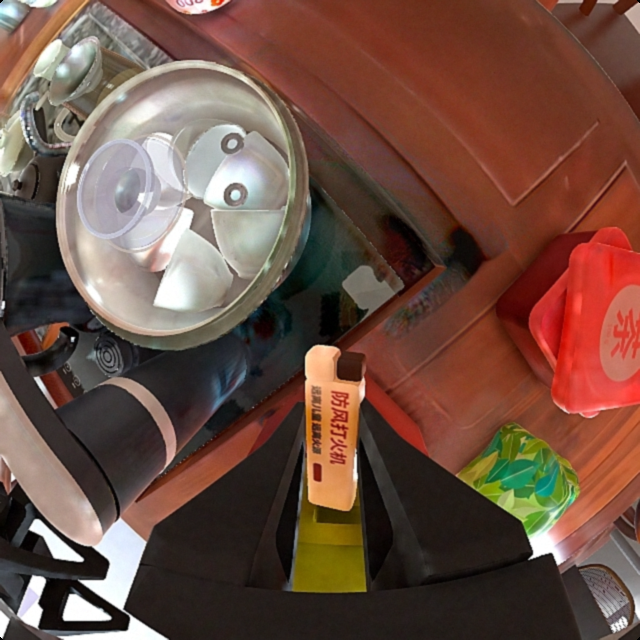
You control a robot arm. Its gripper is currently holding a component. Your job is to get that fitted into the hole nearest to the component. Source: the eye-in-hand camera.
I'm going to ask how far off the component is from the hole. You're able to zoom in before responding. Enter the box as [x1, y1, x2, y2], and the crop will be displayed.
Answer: [220, 350, 420, 550]
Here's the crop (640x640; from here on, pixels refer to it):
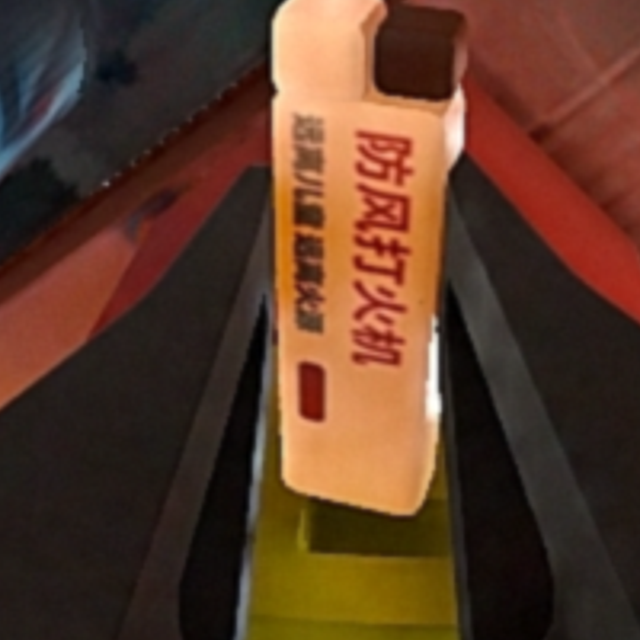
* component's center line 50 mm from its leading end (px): x=367, y=189
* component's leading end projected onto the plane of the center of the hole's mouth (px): x=357, y=524
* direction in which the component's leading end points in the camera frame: [0.00, 0.96, 0.27]
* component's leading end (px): x=358, y=484
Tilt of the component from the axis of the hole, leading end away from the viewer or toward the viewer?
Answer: away
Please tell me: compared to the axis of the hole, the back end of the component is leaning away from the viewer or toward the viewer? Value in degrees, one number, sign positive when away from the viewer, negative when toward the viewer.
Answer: -5
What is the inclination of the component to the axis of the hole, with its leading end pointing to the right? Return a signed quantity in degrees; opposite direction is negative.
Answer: -1
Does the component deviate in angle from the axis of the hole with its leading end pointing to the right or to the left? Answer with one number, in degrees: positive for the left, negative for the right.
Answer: 1
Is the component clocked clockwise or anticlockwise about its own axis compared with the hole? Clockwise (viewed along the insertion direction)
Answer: clockwise
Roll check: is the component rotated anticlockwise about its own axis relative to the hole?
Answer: no
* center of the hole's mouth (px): x=378, y=525
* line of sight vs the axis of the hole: 44°
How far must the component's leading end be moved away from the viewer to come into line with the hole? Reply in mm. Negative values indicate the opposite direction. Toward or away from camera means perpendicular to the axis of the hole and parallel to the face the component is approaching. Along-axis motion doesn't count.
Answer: -0.2
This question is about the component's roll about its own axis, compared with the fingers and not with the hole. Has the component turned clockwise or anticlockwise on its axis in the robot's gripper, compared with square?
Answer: clockwise
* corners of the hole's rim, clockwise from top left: x=305, y=493, x=457, y=498, x=457, y=558, x=294, y=551
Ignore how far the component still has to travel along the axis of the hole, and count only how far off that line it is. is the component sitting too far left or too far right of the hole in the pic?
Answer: too far left
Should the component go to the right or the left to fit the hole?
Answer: It should go to the right.
